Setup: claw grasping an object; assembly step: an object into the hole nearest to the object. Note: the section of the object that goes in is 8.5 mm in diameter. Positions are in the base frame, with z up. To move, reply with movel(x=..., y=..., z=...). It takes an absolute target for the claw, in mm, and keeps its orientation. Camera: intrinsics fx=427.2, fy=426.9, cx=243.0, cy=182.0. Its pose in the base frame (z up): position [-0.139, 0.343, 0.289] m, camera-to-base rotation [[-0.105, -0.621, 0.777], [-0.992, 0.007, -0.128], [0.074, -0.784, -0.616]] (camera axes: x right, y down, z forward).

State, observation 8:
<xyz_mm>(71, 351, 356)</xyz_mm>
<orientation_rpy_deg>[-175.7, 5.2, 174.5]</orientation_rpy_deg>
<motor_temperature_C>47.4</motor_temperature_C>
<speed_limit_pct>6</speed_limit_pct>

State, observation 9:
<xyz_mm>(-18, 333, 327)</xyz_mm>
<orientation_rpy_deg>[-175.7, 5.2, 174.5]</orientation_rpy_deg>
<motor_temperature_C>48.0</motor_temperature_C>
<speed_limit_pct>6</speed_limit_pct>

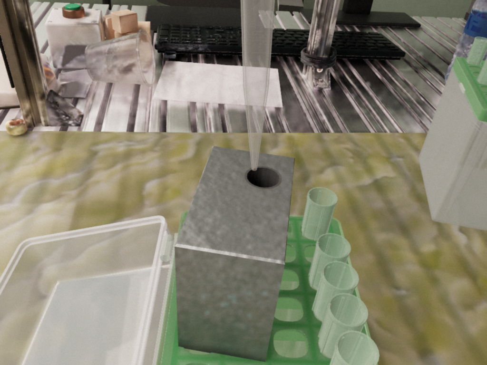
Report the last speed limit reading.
6%
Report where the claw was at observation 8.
(71, 351, 356)
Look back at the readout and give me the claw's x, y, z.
(-18, 333, 327)
